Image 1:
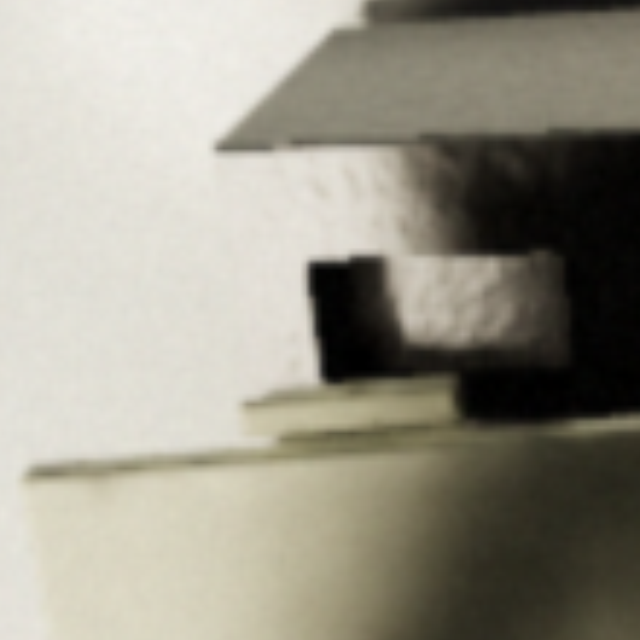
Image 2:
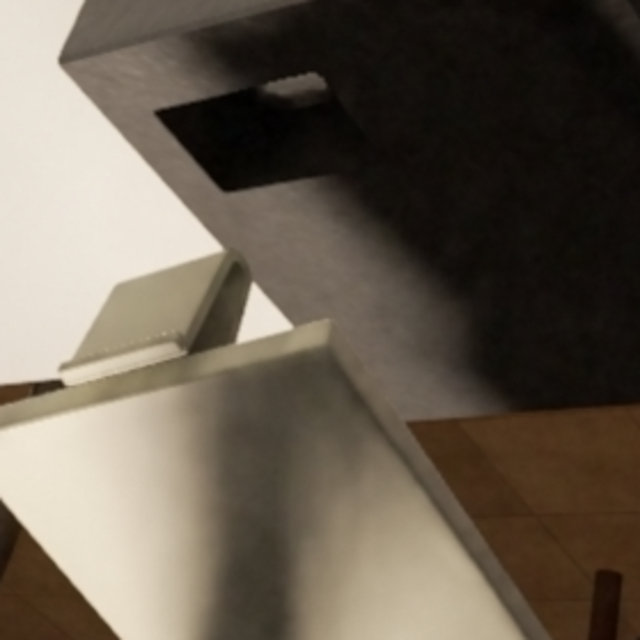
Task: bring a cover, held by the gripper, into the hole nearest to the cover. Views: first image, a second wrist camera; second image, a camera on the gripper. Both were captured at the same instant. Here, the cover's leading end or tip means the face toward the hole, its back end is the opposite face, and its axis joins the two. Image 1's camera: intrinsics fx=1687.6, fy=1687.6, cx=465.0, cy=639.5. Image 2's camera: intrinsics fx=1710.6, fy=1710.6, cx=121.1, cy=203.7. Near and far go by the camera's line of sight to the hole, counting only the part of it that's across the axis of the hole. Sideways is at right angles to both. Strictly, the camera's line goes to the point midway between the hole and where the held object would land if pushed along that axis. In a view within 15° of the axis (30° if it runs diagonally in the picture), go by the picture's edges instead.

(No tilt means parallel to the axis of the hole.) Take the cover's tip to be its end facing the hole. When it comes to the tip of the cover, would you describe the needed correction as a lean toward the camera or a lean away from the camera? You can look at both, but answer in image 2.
Toward

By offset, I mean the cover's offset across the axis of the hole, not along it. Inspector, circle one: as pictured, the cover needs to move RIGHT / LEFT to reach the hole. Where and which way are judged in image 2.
Right

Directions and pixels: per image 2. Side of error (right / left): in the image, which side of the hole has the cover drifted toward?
Left
